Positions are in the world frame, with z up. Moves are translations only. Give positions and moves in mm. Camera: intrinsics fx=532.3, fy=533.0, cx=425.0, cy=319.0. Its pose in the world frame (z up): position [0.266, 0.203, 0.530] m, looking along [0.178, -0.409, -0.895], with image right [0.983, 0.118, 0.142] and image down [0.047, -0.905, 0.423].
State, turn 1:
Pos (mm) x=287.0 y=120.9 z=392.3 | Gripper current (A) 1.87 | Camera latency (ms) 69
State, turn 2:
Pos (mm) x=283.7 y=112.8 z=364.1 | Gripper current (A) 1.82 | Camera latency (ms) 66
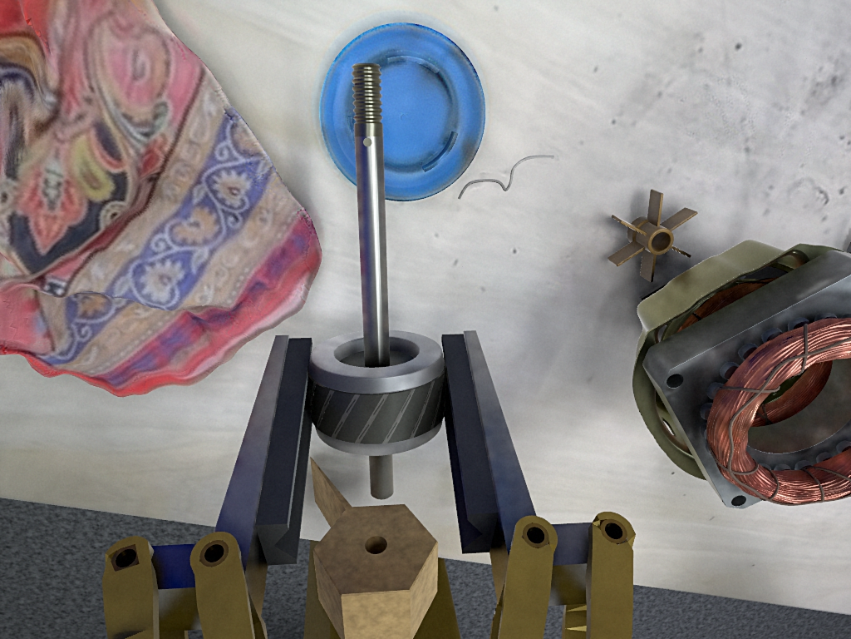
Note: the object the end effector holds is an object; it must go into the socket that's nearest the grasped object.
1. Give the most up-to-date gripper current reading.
1.82 A

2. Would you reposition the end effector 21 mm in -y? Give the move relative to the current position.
x=0.0 y=-21.0 z=0.0

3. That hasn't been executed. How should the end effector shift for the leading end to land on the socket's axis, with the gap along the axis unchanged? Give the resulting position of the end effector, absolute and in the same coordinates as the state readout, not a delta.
x=280.8 y=112.5 z=355.1
